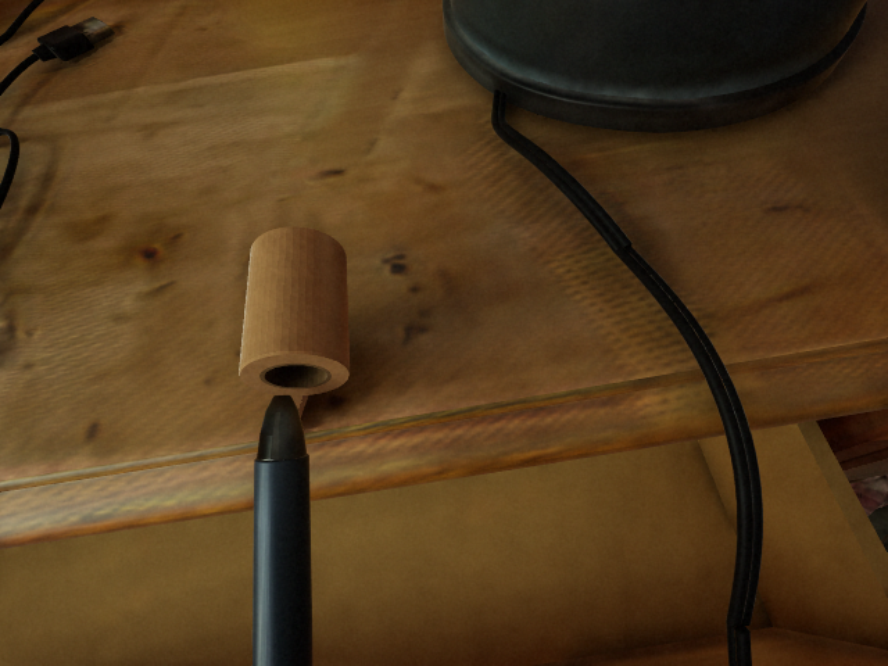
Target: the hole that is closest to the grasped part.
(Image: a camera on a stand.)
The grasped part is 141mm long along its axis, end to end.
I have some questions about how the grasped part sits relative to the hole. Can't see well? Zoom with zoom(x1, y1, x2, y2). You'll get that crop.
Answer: zoom(160, 240, 490, 570)
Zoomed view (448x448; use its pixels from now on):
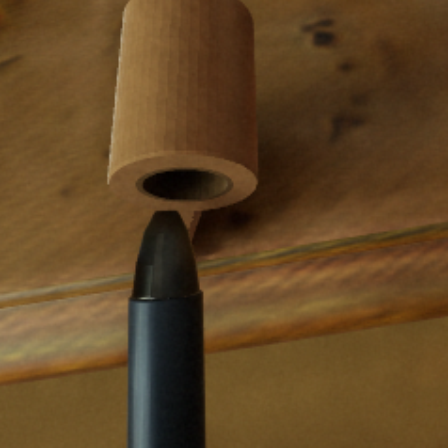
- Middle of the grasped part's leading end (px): x=166, y=209
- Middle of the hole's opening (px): x=185, y=185
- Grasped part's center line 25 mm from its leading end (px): x=166, y=388
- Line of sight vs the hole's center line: 66°
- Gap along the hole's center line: 0.25 cm
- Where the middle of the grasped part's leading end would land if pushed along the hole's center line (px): x=166, y=193
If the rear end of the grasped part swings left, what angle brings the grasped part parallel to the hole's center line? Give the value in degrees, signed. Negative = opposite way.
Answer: 2
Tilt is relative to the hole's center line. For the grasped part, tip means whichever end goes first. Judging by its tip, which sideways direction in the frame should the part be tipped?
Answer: Right
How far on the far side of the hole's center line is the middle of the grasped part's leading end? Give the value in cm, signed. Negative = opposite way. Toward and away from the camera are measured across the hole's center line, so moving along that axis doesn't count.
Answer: 0.31
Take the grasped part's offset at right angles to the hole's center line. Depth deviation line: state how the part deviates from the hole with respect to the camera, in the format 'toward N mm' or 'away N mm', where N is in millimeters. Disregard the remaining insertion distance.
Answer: away 3.1 mm
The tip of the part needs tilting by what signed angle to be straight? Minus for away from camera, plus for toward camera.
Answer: -15°
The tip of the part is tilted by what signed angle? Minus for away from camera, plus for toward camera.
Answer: +15°
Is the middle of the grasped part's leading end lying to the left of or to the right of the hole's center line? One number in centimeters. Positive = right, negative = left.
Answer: -0.26
